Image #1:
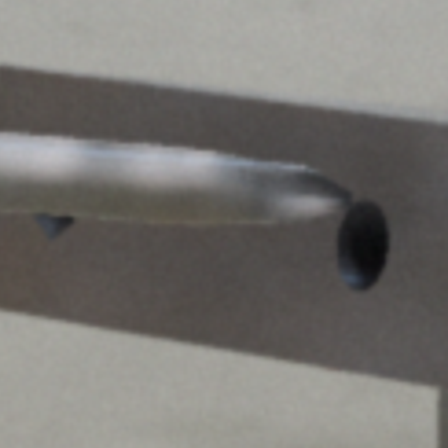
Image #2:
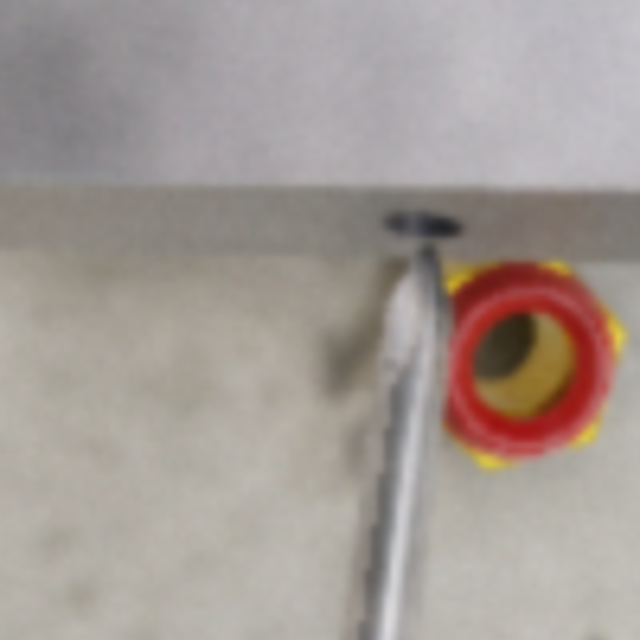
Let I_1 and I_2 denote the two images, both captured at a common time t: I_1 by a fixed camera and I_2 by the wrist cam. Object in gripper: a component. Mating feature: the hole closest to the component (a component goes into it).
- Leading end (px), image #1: [350, 200]
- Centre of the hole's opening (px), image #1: [362, 245]
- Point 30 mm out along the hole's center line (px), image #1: [27, 214]
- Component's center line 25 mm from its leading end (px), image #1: [65, 176]
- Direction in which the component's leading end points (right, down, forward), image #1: [0.85, 0.08, 0.51]
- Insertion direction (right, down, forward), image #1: [0.84, 0.09, 0.54]
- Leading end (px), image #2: [429, 245]
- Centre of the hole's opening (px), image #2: [422, 226]
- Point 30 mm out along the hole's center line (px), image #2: [381, 602]
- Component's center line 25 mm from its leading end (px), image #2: [387, 565]
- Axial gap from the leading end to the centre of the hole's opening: 2.7 mm
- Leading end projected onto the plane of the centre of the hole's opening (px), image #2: [432, 213]
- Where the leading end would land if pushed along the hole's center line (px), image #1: [380, 203]
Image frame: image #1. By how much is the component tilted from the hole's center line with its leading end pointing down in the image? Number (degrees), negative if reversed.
-0.7
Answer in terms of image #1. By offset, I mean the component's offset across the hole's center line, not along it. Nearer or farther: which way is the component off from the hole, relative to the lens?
Nearer
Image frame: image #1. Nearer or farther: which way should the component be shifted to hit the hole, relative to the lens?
Farther
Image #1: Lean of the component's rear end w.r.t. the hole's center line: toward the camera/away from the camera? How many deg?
Away, 1.6°
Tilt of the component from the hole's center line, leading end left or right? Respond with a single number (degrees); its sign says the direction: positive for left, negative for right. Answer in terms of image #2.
-1.3
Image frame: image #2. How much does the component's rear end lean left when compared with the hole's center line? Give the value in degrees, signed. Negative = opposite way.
1.3
